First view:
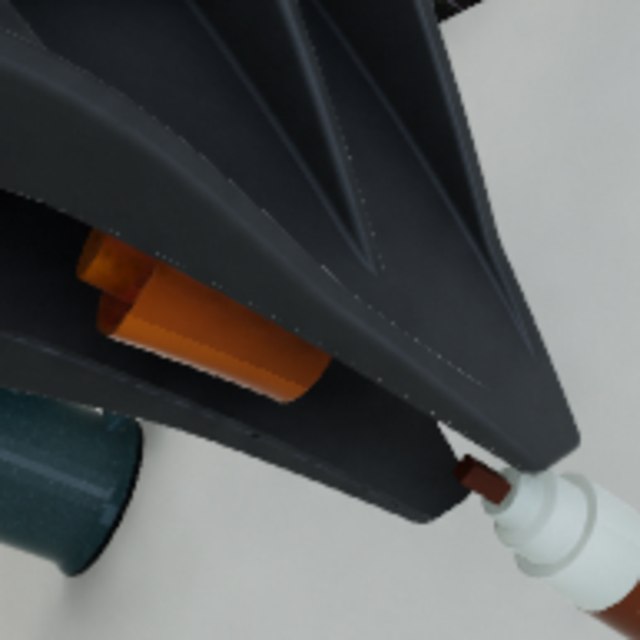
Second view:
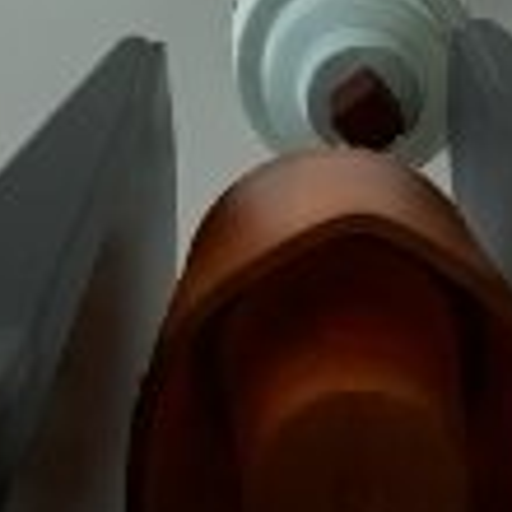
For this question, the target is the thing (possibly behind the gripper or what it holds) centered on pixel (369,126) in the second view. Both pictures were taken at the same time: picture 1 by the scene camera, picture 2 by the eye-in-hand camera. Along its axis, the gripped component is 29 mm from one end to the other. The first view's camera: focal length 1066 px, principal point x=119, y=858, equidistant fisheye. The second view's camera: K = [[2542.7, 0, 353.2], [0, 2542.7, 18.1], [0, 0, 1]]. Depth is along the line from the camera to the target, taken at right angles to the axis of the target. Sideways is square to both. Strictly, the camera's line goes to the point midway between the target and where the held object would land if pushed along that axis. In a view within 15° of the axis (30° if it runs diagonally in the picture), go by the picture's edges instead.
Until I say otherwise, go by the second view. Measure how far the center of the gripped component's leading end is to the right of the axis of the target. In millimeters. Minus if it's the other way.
-3
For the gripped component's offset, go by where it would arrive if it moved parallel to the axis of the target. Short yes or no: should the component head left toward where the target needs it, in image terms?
No
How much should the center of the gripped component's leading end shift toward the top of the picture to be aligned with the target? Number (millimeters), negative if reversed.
2
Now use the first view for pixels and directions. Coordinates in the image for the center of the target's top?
x=462, y=467
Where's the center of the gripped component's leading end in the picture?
x=308, y=347
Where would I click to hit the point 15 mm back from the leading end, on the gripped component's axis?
x=201, y=291
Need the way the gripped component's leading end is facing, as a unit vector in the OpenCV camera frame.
[0.88, 0.24, 0.42]
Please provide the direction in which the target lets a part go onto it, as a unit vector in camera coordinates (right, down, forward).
[0.87, 0.24, 0.42]
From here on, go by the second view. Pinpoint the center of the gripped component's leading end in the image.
x=332, y=291
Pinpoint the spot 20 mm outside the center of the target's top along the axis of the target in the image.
x=385, y=208
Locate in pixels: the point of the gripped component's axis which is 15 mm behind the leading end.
x=343, y=386
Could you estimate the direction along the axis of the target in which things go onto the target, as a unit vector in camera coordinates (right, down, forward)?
[-0.04, -0.18, 0.98]
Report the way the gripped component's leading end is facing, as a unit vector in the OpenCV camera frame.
[-0.04, -0.18, 0.98]
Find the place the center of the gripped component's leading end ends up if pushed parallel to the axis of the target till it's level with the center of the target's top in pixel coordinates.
x=318, y=160
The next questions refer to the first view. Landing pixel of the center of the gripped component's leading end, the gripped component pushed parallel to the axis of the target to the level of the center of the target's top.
x=479, y=447
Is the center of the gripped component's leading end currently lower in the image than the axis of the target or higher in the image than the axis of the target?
Higher
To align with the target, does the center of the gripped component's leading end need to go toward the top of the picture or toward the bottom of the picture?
Down
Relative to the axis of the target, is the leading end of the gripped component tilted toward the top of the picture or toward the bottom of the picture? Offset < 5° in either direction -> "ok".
ok
